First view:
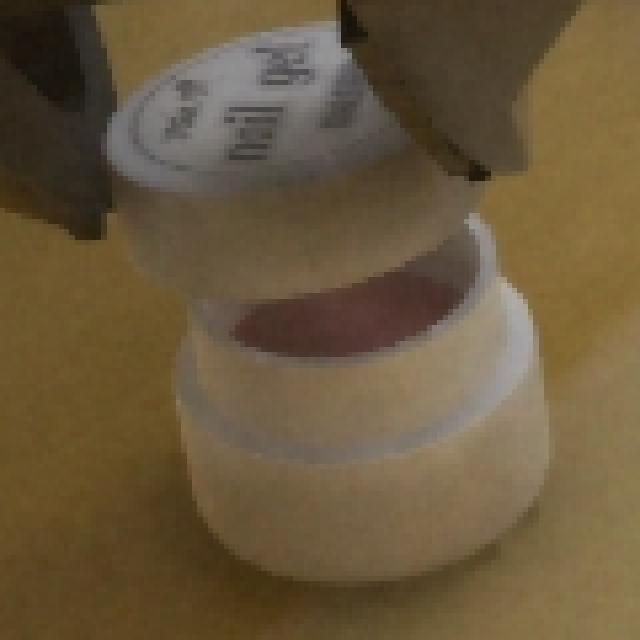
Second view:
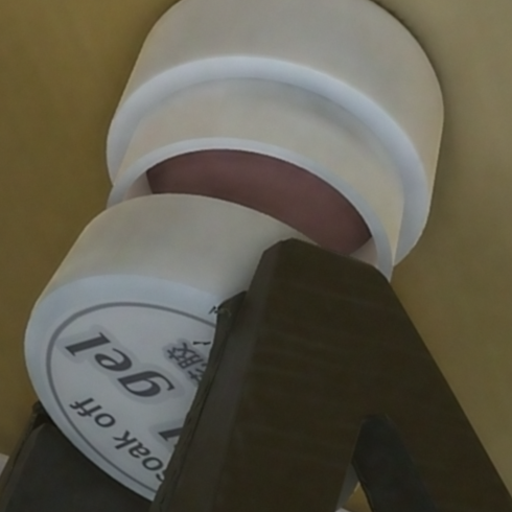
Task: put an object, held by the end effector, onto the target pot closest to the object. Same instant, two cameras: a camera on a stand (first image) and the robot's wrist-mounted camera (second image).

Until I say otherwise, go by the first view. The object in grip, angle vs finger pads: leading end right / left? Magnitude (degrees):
0°
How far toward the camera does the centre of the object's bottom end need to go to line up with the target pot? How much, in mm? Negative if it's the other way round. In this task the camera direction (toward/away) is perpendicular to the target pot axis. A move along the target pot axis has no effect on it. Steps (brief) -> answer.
The first view: leading end at [306, 211], target pot at [340, 272]
The second view: leading end at [229, 327], target pot at [245, 247]
Let g be the gap along the axis, d the offset away from the first view's camera, and s the offset to the right in the first view
s ≈ -2.2 mm
In the first view it looks 6.0 mm out along the axis: 0.81 g + 0.58 d = 6.0
In the second view it looks 0.6 mm across the axis (right is positive): -0.96 d + 0.29 s = 0.6
Solving: g = 8.3 mm, d = -1.3 mm
So: -1.3
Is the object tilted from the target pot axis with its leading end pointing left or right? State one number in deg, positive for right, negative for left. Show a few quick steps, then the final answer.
Leading end at [306, 211]
10 mm back along its center line: [283, 114]
If it were straight, that would be at [291, 121]
The difference has a component of 6.0 px left
At about 11.11 px/mm, that's 6.0 / 11.11 = 0.5 mm
Its rear end leans asin(0.5 / 10) = 3° that way, so its leading end points right
So: 3
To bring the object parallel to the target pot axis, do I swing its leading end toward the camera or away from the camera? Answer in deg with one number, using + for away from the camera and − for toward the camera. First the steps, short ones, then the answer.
If it were straight, the object would be seen about 55° from end-on
It's seen about 64° from end-on
Its rear end leans 64 - 55 = 9° away from the camera, so its leading end points toward the camera
So: 9
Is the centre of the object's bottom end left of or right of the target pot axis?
left
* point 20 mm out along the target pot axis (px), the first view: [310, 94]
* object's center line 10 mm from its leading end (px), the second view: [189, 403]
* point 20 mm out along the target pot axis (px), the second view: [200, 407]
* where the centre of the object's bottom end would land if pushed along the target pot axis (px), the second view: [246, 264]
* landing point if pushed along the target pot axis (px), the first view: [318, 284]
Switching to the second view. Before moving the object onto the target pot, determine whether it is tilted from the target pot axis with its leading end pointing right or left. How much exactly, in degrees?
right, 9°
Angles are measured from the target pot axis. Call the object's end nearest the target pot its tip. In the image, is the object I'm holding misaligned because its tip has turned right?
Yes
